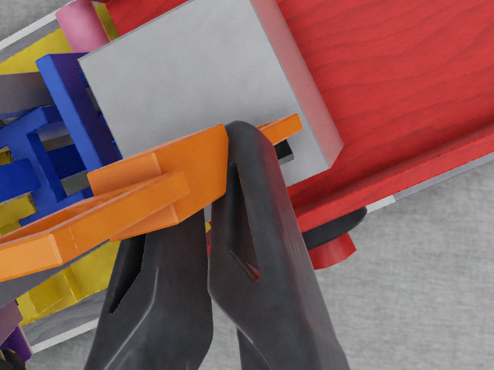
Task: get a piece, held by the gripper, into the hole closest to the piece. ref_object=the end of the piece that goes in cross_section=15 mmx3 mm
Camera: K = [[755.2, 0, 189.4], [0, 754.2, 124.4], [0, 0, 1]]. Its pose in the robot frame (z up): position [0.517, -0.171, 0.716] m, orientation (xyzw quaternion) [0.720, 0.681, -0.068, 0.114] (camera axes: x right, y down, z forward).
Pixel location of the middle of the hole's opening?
[248, 164]
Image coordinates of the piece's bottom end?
[262, 133]
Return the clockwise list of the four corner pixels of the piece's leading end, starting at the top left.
[222, 137], [298, 112], [304, 129], [227, 153]
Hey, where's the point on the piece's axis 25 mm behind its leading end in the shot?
[205, 161]
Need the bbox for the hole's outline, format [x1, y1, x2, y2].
[202, 133, 295, 195]
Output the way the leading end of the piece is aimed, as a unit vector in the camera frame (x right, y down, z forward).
[0.41, -0.15, 0.90]
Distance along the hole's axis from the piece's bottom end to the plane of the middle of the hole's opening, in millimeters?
Can't tell exactly when looking along the axis: about 0 to 16 mm. A look from the side would settle it.
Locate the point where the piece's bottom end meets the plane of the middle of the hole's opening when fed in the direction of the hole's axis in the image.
[269, 129]
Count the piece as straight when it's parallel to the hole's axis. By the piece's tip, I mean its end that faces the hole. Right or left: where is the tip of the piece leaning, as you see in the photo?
right
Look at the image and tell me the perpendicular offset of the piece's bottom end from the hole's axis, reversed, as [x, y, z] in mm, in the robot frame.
[6.5, -4.5, 0.0]
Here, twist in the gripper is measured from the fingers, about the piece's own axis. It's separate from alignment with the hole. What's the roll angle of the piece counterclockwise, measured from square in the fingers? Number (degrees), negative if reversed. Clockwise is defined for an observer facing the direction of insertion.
-1
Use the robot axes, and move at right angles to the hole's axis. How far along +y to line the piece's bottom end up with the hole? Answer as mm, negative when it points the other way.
-4.5
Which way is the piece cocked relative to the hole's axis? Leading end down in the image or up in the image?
Up
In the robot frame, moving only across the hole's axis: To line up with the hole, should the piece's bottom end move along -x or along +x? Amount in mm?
6.5 mm +x
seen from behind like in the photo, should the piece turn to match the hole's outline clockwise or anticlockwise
anticlockwise
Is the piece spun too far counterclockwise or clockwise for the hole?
Clockwise
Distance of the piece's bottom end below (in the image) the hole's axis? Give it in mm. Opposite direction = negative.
-6.8
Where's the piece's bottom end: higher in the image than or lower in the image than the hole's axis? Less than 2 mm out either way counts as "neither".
Higher
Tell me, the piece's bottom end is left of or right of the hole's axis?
Right
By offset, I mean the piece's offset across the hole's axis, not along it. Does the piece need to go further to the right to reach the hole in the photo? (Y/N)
N
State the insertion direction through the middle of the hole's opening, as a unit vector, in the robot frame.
[0.00, 0.00, -1.00]
